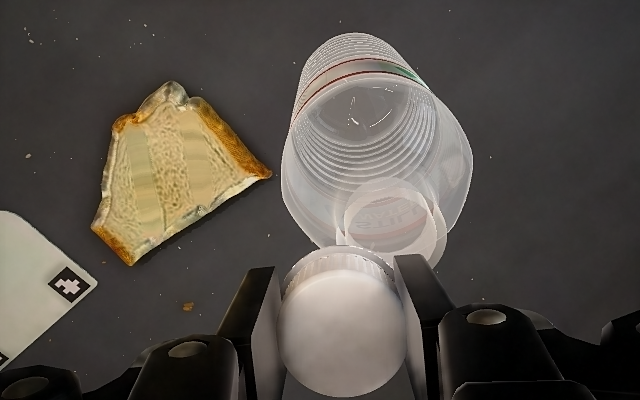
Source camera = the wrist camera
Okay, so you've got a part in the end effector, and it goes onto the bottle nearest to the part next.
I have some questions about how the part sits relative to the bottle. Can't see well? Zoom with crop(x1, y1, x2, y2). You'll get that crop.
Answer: crop(170, 90, 480, 400)
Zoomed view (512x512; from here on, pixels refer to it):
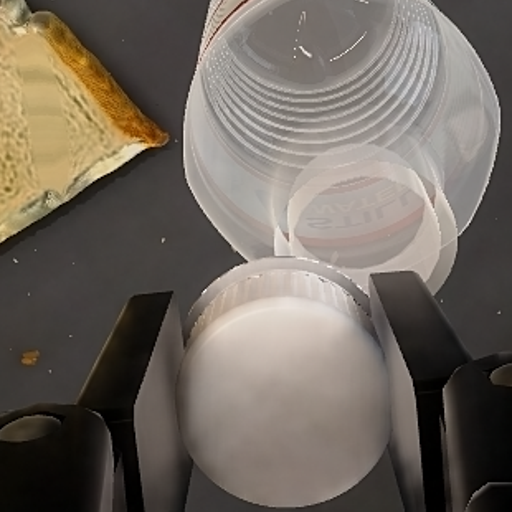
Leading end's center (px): (283, 357)

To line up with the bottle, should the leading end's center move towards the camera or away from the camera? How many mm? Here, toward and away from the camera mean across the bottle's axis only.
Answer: Towards, 4.5 mm

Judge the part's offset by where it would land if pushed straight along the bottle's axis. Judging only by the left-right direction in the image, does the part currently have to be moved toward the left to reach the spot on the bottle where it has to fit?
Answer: No

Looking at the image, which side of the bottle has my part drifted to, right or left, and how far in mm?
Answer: Left, 13.4 mm
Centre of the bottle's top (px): (365, 245)
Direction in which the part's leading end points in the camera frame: [0.03, -0.16, 0.99]

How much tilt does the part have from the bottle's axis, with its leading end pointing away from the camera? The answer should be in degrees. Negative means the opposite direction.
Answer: 13

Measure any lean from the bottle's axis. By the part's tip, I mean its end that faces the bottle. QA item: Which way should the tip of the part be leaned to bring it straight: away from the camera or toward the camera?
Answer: The tip should be leaned 13° toward the camera.
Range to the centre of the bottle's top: 13.7 cm
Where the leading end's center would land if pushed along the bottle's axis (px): (280, 284)
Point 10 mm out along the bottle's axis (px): (373, 277)
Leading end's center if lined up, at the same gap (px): (382, 313)
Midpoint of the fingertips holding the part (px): (283, 360)
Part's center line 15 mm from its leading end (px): (285, 402)
